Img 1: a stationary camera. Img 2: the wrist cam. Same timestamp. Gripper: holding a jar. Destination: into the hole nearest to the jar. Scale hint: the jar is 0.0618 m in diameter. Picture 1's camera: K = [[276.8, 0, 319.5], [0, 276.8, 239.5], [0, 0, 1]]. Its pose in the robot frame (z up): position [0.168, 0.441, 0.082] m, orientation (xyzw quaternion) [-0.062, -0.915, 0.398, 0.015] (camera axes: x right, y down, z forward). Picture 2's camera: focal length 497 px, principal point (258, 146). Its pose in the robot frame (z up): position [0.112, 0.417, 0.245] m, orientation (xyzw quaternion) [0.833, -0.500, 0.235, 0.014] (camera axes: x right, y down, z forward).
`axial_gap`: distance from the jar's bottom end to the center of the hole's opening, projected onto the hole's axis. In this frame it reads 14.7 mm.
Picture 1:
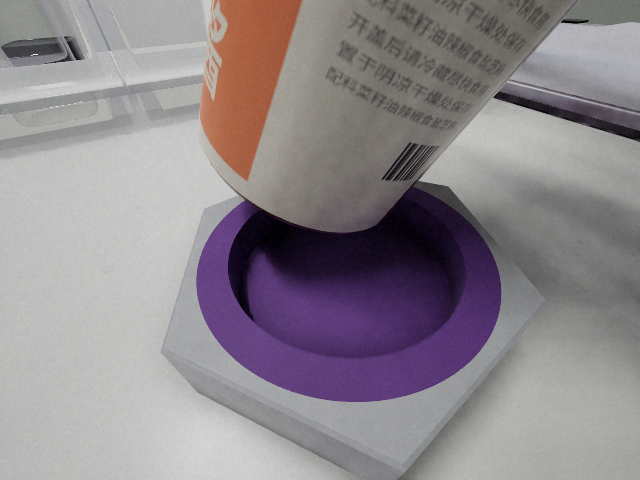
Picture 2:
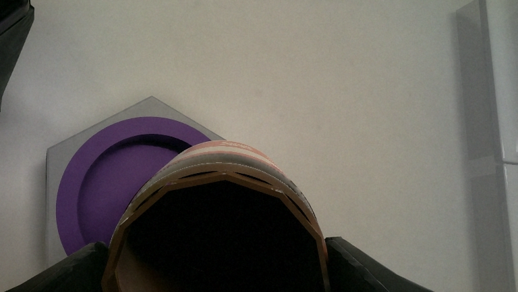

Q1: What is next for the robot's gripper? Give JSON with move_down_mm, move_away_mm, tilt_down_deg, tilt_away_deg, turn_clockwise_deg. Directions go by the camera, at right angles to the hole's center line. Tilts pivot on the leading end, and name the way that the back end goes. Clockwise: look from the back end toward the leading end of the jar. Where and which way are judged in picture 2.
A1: {"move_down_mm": -11.6, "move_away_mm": -23.2, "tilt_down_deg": -9, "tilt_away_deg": 25, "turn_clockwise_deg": 0}
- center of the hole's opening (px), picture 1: (343, 245)
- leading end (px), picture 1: (302, 162)
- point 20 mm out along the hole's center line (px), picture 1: (346, 186)
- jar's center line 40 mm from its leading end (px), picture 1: (370, 16)
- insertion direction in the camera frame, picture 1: [0.02, 0.73, 0.68]
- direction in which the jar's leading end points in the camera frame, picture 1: [-0.41, 0.58, 0.71]
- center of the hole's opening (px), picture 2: (156, 206)
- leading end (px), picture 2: (222, 210)
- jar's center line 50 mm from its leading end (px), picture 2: (220, 239)
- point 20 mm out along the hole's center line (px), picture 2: (166, 201)
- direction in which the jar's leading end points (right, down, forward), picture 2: [-0.06, -0.07, 1.00]
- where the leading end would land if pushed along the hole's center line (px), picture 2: (211, 213)
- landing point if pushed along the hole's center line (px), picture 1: (305, 200)
